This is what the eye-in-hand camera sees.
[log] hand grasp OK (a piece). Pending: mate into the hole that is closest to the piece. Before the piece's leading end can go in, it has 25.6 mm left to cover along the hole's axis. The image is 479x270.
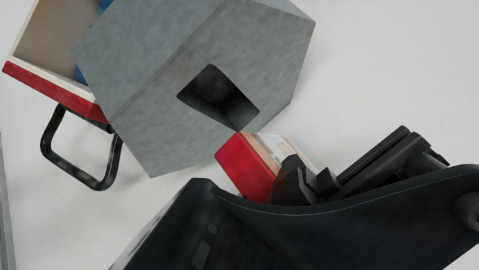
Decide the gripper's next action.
Turn the piece 11 deg clockwise, as seen from its back end. Move the piece 8.3 mm towards the camera. Then guide it straight in.
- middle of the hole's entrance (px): [228, 106]
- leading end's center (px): [257, 143]
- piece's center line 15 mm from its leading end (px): [274, 163]
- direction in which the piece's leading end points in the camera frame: [-0.59, -0.73, 0.34]
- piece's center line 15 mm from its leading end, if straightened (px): [274, 163]
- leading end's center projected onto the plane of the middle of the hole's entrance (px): [231, 112]
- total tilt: 2 deg
